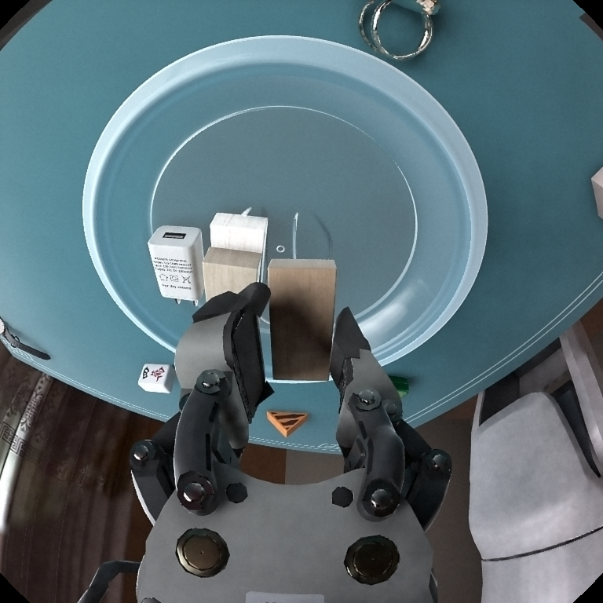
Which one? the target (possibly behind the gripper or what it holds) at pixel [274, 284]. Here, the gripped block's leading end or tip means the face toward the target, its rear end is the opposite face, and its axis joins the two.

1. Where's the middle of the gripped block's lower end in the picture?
(302, 316)
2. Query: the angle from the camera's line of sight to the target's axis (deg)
43
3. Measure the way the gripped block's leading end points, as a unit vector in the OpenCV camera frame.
[0.02, -0.41, 0.91]
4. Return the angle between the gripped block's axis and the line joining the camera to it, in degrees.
27
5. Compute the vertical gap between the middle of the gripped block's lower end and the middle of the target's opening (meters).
0.0160
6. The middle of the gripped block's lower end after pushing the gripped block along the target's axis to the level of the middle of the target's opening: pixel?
(302, 294)
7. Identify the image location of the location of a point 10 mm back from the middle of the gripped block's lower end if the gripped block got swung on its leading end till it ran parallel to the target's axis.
(301, 332)
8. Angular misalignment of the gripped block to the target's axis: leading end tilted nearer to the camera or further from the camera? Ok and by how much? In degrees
22° further
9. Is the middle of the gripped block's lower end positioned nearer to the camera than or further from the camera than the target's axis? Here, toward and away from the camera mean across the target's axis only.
further
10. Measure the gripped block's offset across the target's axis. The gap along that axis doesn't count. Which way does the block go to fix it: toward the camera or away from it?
Toward the camera, 5.3 mm.
